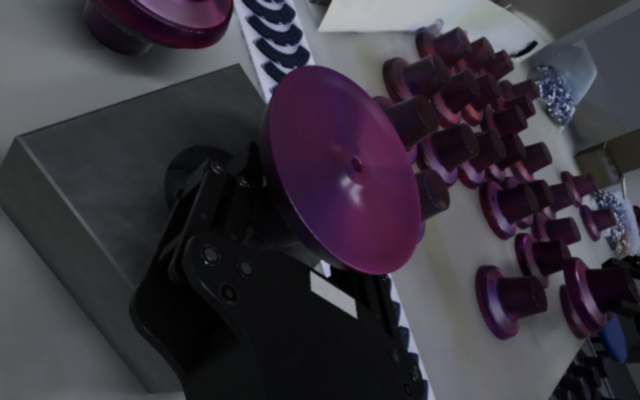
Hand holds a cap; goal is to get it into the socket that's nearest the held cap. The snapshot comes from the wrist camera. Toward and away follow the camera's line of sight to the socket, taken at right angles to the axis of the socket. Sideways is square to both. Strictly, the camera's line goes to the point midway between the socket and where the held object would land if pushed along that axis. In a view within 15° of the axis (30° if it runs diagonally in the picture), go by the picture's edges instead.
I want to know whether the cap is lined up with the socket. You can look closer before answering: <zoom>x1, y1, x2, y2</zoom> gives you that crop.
<zoom>110, 60, 420, 370</zoom>
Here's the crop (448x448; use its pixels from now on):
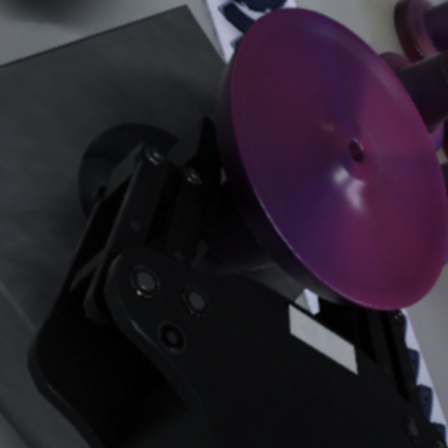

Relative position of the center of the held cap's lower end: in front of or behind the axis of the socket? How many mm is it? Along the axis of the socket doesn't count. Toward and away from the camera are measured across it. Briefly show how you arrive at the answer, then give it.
Leading end at (239, 211), socket at (154, 195)
Gap along the axis ≈ 16.0 mm
Pushed straight in, it lands at (208, 227)
Its miss has a component of 29.6 px away from the viewer
Scale that way ≈ 2.58 px/mm
Offset = 29.6 / 2.58 = 11.5 mm
Answer: Behind, 11.5 mm

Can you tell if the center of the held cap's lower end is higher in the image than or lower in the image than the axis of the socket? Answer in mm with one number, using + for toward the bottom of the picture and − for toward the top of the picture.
16.7

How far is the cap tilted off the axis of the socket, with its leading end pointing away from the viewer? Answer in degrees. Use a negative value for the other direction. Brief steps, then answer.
Leading end at (239, 211)
30 mm back along its center line: (311, 175)
If it were straight, that would be at (309, 174)
The difference has a component of 1.1 px away from the viewer
At about 2.38 px/mm, that's 1.1 / 2.38 = 0.5 mm
Its tail end leans asin(0.5 / 30) = 1° that way, so its leading end points toward the viewer
Answer: -1

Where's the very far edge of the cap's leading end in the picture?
(273, 188)

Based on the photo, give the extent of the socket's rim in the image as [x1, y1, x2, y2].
[78, 123, 218, 271]

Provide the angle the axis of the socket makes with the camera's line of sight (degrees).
38°

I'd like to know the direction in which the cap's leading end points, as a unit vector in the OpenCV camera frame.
[-0.70, 0.33, 0.64]

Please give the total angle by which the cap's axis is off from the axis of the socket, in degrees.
1°
